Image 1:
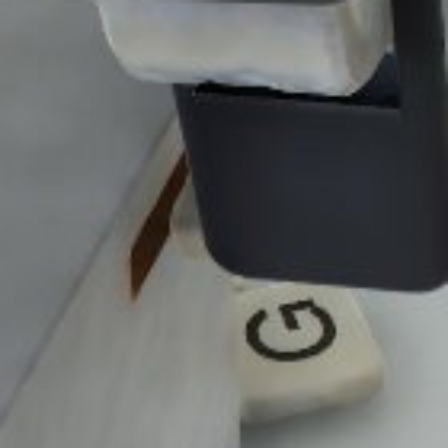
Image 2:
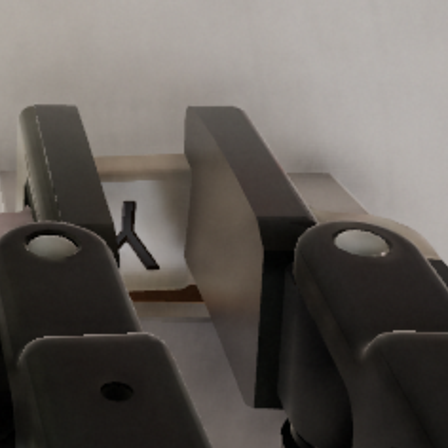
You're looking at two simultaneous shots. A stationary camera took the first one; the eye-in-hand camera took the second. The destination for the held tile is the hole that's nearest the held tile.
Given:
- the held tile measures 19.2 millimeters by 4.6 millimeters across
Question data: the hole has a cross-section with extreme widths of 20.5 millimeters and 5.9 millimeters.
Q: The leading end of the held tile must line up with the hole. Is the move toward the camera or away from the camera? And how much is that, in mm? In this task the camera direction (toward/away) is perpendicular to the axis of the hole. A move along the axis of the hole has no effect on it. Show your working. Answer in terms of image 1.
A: Image 1: leading end at (202, 168), hole at (170, 203)
Image 2: leading end at (117, 284), hole at (147, 292)
Let g be the gap along the axis, d the offset away from image 1's camera, and s the offset downward in image 1
s ≈ -3.7 mm
In image 1 it looks 2.2 mm out along the axis: 0.96 g + 0.28 d = 2.2
In image 2 it looks -4.0 mm across the axis (right is positive): -0.85 d + 0.53 s = -4.0
Solving: g = 1.6 mm, d = 2.4 mm
Final answer: toward, 2.4 mm

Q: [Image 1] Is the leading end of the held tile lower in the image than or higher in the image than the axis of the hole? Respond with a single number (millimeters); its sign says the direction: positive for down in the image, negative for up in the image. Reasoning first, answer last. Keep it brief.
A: Leading end at (202, 168), hole at (170, 203)
Gap along the axis ≈ 1.6 mm
Pushed straight in, it lands at (185, 165)
Its miss has a component of 40.7 px up in the image
Scale that way ≈ 10.96 px/mm
Offset = 40.7 / 10.96 = 3.7 mm
Final answer: -3.7

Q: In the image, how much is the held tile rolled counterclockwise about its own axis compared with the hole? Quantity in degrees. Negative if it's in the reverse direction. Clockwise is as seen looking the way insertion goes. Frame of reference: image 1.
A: 5

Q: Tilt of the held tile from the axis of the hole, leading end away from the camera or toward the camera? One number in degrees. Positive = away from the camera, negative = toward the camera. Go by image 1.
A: 11

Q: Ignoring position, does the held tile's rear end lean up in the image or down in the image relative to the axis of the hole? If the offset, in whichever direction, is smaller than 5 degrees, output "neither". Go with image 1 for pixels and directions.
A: up

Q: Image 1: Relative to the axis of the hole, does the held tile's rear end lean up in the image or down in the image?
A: up

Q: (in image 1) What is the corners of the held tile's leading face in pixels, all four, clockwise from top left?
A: (223, 82), (238, 118), (178, 260), (161, 223)

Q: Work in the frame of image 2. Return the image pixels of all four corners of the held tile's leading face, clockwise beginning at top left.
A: (44, 276), (182, 271), (191, 292), (50, 297)

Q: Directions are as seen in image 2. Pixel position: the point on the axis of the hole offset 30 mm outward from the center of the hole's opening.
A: (151, 77)

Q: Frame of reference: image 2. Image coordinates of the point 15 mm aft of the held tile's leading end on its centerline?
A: (124, 190)

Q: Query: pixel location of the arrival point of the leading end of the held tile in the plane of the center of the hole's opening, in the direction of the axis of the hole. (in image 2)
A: (117, 295)

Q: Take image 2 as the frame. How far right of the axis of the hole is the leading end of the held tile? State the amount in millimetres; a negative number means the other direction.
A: -4.0

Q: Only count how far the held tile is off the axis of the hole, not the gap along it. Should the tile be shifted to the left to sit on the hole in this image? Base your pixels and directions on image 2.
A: No
